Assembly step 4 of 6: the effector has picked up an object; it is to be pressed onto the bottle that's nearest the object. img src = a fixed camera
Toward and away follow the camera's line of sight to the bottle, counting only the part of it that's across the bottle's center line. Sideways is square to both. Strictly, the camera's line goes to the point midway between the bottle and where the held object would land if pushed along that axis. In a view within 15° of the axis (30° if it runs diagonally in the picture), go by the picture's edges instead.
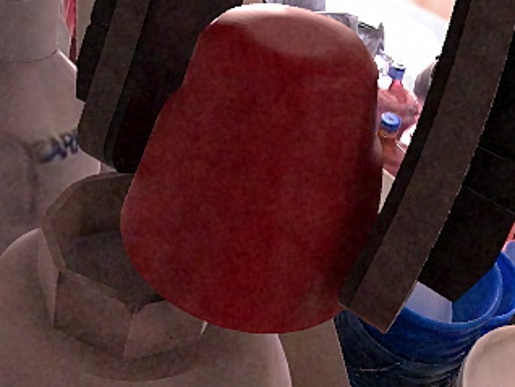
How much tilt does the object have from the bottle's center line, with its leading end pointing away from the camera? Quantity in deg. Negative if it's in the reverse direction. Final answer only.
0.8
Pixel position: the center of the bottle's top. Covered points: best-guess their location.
(140,227)
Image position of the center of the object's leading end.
(247,232)
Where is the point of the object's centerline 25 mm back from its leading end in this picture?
(287,60)
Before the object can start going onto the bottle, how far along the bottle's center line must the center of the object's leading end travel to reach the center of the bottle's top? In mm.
2.9 mm
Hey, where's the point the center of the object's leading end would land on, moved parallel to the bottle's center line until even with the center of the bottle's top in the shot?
(242,248)
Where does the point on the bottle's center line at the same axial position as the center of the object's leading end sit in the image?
(143,211)
